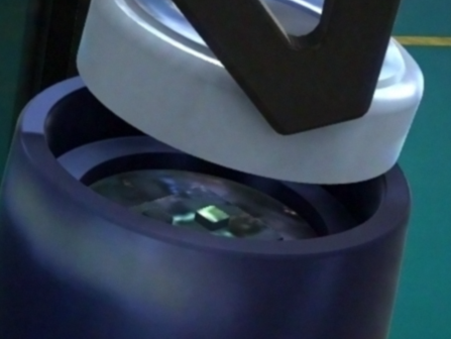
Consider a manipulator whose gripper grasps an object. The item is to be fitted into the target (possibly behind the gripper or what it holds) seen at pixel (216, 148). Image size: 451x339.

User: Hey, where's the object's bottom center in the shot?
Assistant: (239, 97)
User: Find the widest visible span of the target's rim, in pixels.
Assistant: 344 px
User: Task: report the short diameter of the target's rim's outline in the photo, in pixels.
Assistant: 148 px
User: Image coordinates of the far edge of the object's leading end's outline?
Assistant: (249, 43)
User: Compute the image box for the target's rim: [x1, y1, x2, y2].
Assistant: [47, 77, 386, 237]
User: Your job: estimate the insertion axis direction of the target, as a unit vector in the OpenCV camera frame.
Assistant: [-0.18, 0.90, 0.39]
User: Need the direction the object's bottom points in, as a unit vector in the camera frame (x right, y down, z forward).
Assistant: [-0.26, 0.88, 0.38]
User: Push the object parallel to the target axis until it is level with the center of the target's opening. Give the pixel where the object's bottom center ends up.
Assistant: (228, 143)
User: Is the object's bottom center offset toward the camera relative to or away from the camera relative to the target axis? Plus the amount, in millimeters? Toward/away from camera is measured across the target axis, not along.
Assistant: Away, 3.0 mm
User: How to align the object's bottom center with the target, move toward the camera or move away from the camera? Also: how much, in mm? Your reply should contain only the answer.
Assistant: Toward, 3.0 mm
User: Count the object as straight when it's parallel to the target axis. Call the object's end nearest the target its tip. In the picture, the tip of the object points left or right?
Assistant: left
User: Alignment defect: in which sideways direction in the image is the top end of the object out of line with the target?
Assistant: Right
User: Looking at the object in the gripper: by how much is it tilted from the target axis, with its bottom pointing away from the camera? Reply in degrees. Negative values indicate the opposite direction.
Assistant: -1
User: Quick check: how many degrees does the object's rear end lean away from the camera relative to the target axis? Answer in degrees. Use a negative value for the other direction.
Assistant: 1
